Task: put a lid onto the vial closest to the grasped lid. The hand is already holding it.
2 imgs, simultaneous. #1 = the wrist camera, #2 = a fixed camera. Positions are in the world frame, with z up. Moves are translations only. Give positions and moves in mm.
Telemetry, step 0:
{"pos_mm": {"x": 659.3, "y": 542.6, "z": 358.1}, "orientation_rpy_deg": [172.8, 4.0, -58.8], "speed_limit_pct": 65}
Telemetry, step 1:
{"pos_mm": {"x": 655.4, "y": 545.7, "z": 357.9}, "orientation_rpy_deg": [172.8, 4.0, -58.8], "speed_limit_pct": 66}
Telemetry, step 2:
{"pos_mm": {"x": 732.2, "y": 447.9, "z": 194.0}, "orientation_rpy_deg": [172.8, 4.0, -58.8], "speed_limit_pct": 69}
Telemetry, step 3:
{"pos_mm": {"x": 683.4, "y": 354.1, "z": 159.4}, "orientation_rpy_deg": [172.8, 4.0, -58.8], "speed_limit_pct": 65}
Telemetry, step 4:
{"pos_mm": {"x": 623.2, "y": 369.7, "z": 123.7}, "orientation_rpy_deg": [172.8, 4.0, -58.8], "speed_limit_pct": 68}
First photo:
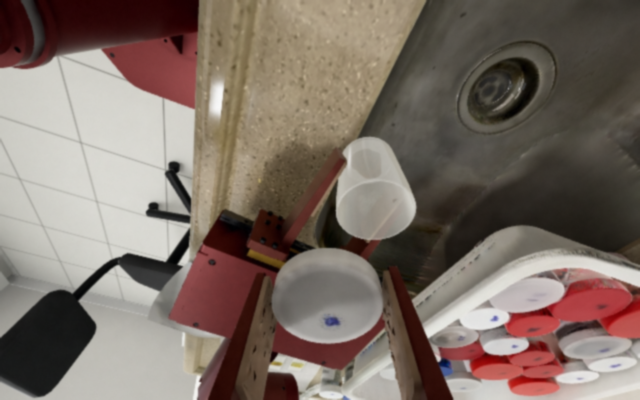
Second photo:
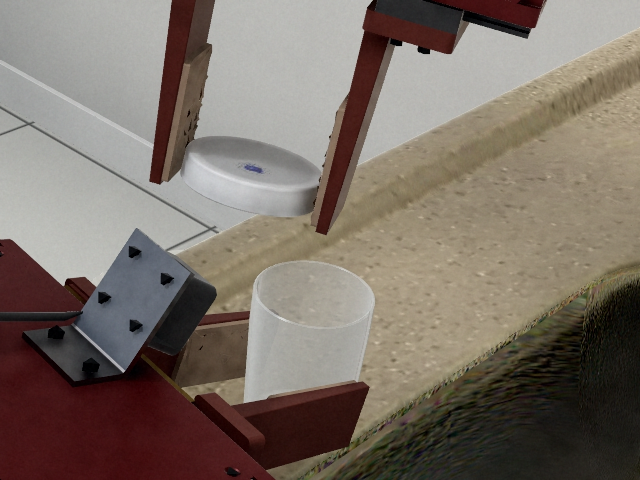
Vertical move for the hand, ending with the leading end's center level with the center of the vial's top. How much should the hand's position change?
{"x": 0.0, "y": 0.0, "z": -37.7}
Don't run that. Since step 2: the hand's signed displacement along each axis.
{"x": -109.0, "y": -78.2, "z": -70.3}
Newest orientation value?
[172.8, 4.0, -58.8]
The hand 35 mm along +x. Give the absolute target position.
{"x": 658.2, "y": 369.7, "z": 123.7}
